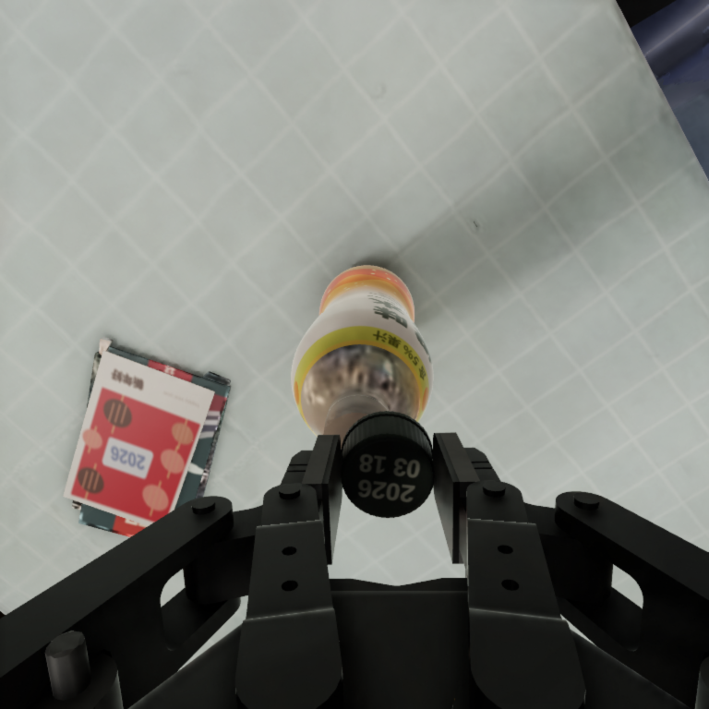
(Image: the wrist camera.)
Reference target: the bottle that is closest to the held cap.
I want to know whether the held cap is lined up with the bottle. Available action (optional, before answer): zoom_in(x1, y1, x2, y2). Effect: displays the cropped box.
zoom_in(320, 350, 510, 540)
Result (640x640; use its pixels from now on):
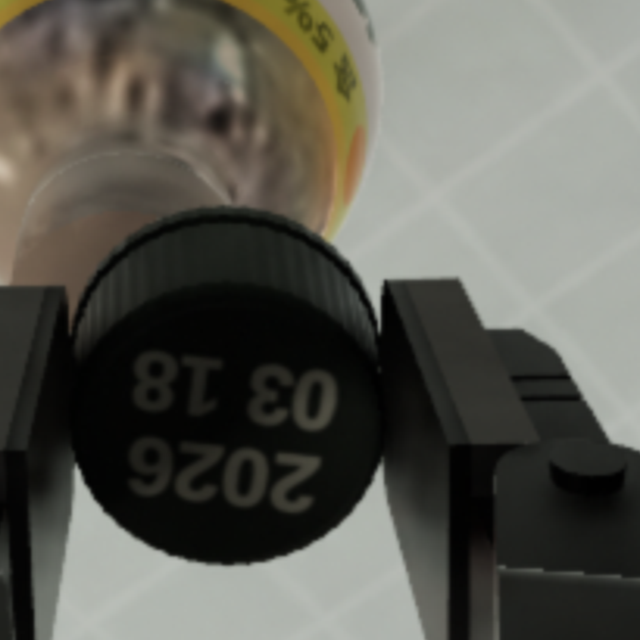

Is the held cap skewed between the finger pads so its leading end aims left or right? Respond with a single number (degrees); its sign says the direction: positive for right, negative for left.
0
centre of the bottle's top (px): [124, 316]
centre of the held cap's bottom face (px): [224, 346]
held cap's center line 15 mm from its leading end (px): [228, 424]
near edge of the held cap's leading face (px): [227, 203]
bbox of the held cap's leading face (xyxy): [69, 203, 379, 482]
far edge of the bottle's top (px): [124, 418]
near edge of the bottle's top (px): [124, 209]
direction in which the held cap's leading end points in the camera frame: [0.04, -0.27, 0.96]
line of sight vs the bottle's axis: 30°
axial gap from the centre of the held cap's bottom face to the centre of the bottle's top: 11.0 mm
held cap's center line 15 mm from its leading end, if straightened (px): [228, 432]
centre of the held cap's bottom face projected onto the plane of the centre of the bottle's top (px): [221, 292]
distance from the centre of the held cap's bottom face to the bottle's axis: 10.7 mm
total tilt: 3°
